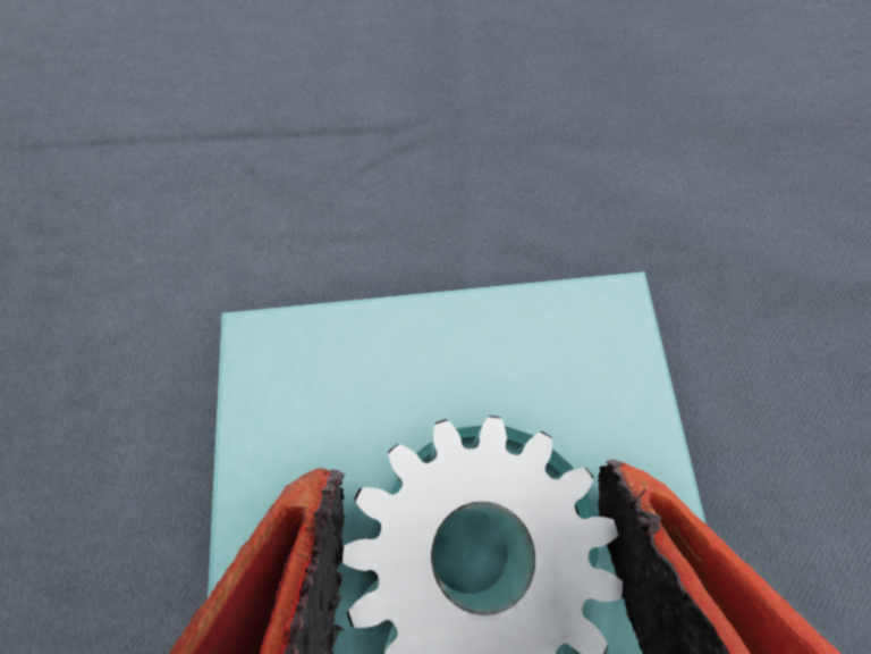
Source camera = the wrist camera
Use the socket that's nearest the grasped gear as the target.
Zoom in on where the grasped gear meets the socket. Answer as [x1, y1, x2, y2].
[220, 214, 660, 654]
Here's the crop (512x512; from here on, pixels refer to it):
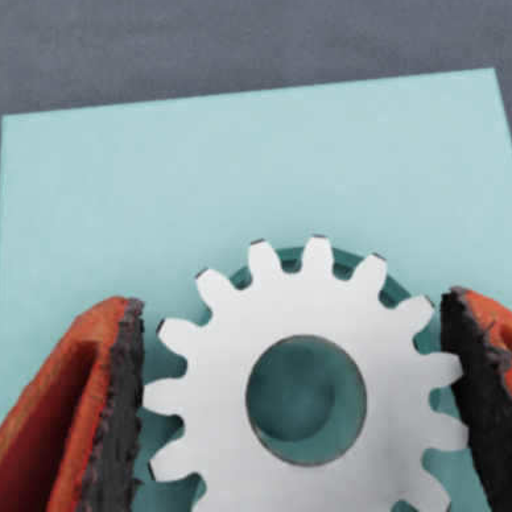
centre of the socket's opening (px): (314, 369)
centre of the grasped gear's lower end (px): (289, 391)
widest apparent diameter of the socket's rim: 267 px
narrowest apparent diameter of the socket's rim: 247 px
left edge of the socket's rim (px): (190, 369)
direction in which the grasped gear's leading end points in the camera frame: [-0.03, 0.35, 0.94]
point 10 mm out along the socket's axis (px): (317, 370)
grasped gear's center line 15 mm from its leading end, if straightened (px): (291, 396)
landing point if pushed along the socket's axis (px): (289, 390)
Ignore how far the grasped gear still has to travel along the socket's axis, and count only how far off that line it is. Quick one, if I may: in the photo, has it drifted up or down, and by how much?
Down, 3.4 mm
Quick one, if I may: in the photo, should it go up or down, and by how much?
Up, 3.4 mm
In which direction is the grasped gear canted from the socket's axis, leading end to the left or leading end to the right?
left
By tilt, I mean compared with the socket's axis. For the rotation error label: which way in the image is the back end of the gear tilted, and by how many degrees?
Right, 4°
